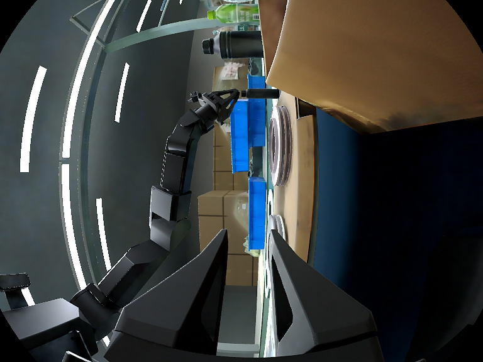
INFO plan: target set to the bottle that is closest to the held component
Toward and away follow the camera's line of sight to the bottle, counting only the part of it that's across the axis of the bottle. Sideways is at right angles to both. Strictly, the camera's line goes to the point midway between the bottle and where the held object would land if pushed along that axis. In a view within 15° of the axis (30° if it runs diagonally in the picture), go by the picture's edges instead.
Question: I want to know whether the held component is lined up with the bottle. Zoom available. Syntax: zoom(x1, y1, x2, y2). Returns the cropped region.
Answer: zoom(180, 40, 280, 140)
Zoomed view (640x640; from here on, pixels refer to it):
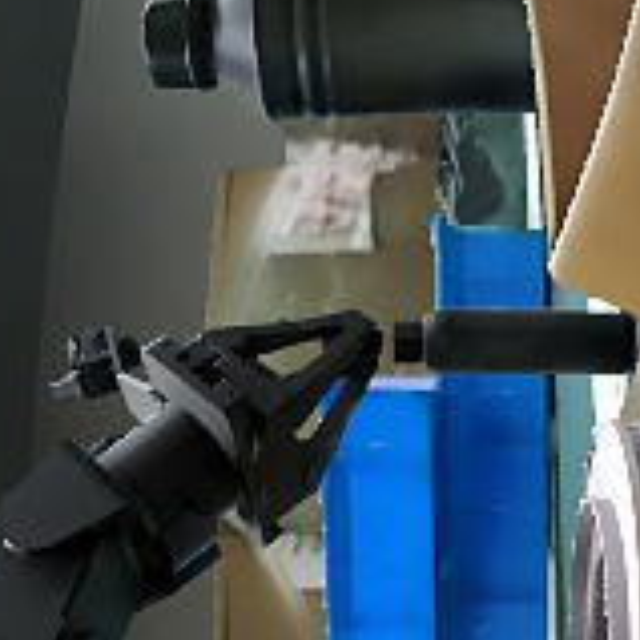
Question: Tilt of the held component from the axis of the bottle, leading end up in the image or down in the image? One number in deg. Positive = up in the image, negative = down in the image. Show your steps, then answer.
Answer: Leading end at [371, 349]
50 mm back along its center line: [282, 322]
If it were straight, that would be at [268, 353]
The difference has a component of 30.3 px up in the image
At about 1.98 px/mm, that's 30.3 / 1.98 = 15.3 mm
Its tail end leans asin(15.3 / 50) = 18° that way, so its leading end points down in the image
Answer: -18
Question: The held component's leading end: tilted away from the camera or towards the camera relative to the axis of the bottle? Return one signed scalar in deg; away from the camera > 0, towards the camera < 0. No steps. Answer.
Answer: -21
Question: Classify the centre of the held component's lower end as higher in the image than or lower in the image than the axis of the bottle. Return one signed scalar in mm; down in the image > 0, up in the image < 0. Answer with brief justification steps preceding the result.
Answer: Leading end at [371, 349], bottle at [393, 342]
Gap along the axis ≈ 11.3 mm
Pushed straight on, it lands at [395, 349]
Its miss has a component of 6.7 px down in the image
Scale that way ≈ 2.05 px/mm
Offset = 6.7 / 2.05 = 3.3 mm
Answer: 3.3
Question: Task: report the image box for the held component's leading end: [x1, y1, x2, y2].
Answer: [358, 324, 384, 374]
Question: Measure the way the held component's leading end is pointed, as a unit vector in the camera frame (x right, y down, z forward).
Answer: [0.88, 0.42, -0.20]
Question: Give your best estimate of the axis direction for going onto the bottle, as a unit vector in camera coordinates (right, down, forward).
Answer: [1.00, 0.00, -0.04]
